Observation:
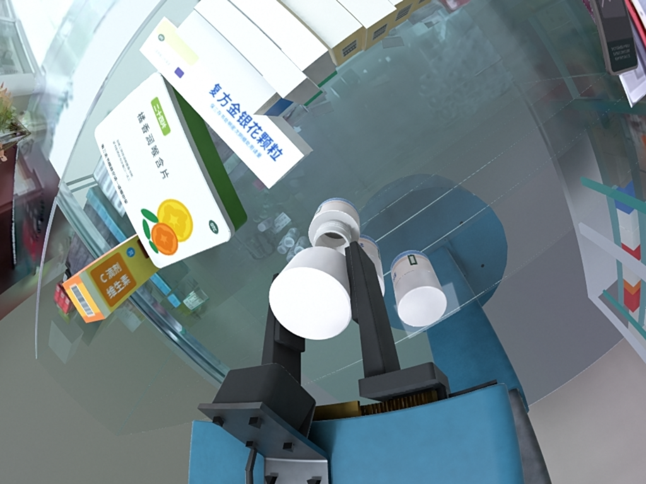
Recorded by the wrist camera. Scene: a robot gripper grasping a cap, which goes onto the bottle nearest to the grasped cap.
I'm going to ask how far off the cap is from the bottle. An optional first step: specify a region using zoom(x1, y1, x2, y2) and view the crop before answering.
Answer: zoom(270, 180, 400, 310)
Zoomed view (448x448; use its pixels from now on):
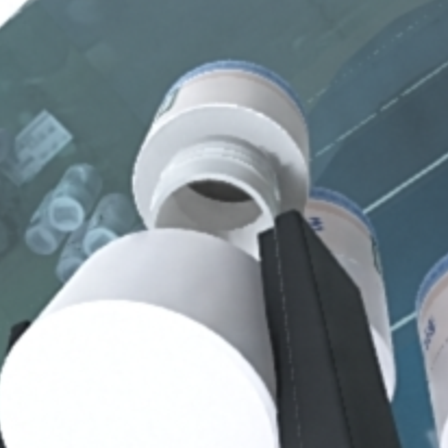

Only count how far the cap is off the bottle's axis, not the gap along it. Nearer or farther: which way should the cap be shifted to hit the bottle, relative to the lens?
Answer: Farther

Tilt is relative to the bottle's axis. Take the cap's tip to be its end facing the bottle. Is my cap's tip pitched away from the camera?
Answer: Yes.

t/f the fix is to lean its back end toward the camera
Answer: false

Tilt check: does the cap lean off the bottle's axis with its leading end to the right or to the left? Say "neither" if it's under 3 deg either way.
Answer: right
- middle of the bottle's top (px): [211, 232]
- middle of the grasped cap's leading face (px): [181, 347]
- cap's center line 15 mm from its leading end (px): [155, 395]
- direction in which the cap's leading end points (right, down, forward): [0.24, -0.34, 0.91]
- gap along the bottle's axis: 50.3 mm
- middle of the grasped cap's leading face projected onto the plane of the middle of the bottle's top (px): [210, 217]
